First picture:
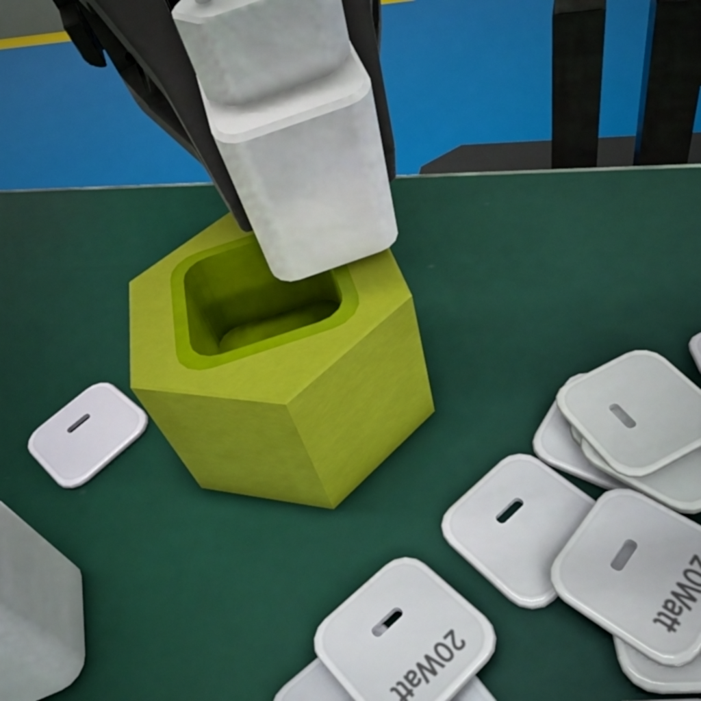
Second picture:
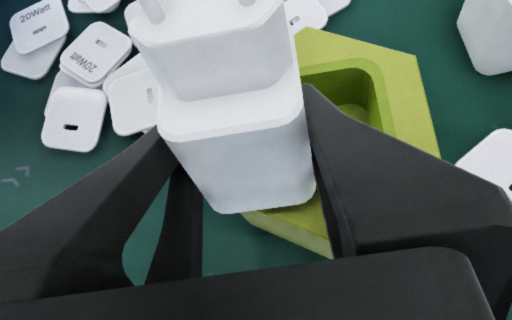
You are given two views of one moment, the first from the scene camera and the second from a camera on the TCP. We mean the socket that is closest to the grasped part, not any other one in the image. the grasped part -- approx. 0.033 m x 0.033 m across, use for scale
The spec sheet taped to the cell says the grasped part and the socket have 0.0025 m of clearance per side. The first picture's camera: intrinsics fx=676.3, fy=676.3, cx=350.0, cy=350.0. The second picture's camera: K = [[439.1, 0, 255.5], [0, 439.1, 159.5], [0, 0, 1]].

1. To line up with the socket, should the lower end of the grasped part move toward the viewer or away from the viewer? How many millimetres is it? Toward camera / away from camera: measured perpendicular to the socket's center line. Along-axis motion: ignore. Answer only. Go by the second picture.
8.2 mm away

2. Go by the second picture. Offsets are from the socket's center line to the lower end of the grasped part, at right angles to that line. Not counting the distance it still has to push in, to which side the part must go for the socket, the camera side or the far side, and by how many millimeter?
To the far side, 8.2 mm.

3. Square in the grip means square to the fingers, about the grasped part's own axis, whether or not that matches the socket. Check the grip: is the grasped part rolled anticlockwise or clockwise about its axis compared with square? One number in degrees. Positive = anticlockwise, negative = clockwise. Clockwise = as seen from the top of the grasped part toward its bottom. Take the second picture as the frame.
-1

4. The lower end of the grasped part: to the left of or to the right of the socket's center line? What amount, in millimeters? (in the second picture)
22.2 mm left

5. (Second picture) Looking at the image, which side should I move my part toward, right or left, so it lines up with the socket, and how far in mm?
Right, 22.2 mm

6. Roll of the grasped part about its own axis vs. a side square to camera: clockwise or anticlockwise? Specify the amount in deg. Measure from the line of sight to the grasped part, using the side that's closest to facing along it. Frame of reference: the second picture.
14 degrees clockwise

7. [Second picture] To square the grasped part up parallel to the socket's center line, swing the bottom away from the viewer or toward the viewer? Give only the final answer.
away

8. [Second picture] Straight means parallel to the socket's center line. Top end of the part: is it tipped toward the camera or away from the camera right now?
away
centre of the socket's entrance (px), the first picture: [258, 287]
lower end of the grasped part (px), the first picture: [323, 222]
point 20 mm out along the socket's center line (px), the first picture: [232, 223]
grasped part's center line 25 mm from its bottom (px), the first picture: [300, 145]
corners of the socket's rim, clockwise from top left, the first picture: [181, 265], [316, 221], [348, 312], [191, 363]
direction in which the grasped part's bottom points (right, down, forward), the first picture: [0.18, 0.55, 0.82]
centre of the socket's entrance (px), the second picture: [320, 124]
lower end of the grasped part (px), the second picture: [259, 161]
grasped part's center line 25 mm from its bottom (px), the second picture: [242, 117]
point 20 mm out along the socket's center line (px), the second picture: [317, 95]
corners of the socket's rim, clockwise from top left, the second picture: [258, 83], [369, 64], [391, 170], [268, 187]
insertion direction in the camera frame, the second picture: [0.19, 0.34, 0.92]
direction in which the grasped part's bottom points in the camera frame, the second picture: [0.18, 0.47, 0.86]
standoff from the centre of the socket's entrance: 4.1 mm
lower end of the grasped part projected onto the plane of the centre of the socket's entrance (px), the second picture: [261, 166]
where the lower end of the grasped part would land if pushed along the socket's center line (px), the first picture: [327, 235]

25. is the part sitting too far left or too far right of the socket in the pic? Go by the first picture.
too far right

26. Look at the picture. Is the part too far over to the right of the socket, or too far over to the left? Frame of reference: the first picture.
right

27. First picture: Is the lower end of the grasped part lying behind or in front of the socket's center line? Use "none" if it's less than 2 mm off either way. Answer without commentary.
behind

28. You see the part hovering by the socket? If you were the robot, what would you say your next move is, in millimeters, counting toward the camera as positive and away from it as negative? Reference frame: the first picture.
+11.0 mm
